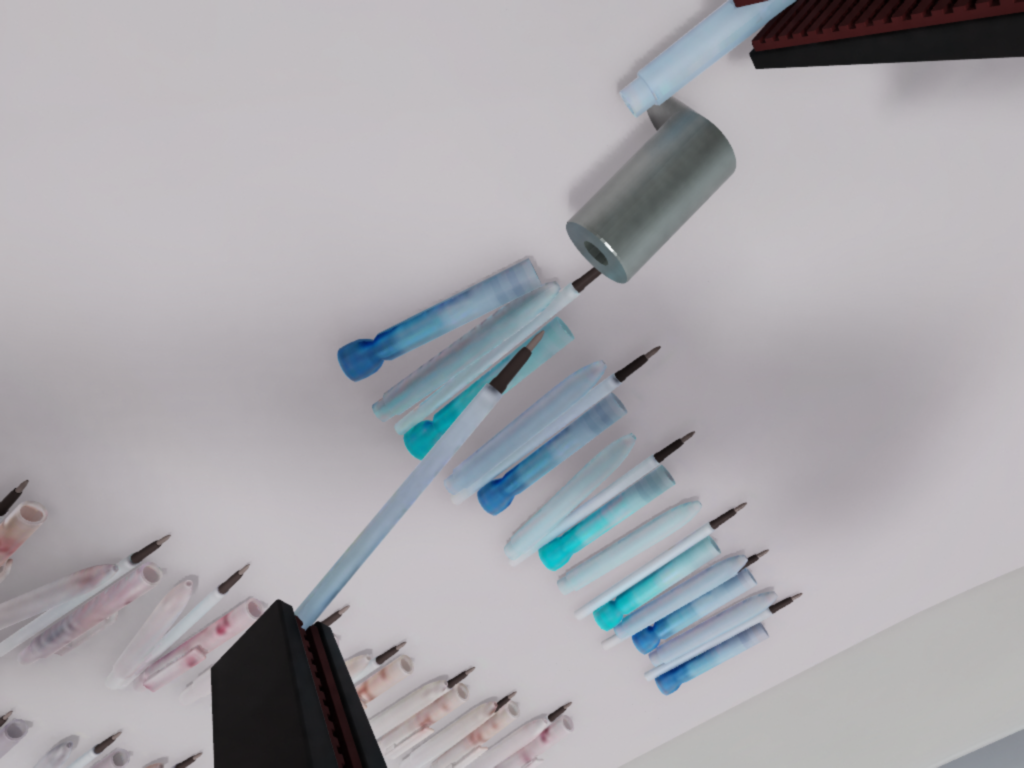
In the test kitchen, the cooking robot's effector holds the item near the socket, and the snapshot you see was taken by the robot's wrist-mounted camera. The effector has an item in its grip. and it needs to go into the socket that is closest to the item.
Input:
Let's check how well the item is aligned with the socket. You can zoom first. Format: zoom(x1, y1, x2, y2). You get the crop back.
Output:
zoom(410, 210, 670, 470)
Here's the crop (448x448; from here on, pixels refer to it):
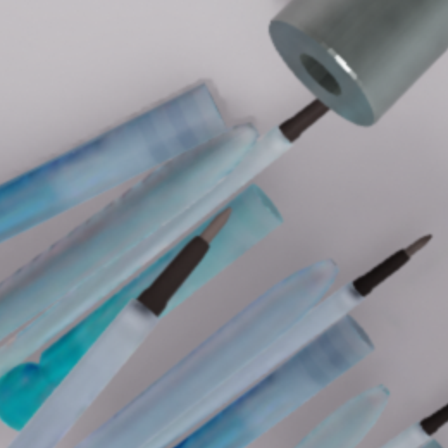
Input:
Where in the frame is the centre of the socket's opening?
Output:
[320, 74]
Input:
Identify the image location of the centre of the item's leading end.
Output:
[231, 207]
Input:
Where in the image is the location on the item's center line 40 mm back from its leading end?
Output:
[65, 405]
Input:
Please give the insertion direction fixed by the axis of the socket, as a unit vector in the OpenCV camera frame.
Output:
[0.70, -0.71, 0.05]
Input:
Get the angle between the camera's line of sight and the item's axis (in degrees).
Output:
75.5 degrees
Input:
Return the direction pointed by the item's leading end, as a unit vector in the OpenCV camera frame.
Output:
[0.63, -0.76, 0.16]
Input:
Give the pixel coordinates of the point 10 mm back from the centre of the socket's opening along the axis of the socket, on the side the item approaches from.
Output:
[276, 119]
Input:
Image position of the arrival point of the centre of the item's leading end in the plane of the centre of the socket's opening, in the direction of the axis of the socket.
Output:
[341, 94]
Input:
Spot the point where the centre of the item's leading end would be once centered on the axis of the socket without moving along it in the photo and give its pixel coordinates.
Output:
[209, 187]
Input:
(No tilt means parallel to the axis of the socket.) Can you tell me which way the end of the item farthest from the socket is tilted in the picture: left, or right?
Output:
Right
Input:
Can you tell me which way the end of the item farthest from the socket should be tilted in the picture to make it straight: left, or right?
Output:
Left
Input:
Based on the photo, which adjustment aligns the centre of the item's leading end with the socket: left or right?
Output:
left
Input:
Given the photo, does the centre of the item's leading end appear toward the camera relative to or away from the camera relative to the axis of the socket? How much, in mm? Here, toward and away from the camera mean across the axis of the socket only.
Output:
toward, 0.7 mm
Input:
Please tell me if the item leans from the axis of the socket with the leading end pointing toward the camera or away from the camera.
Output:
away
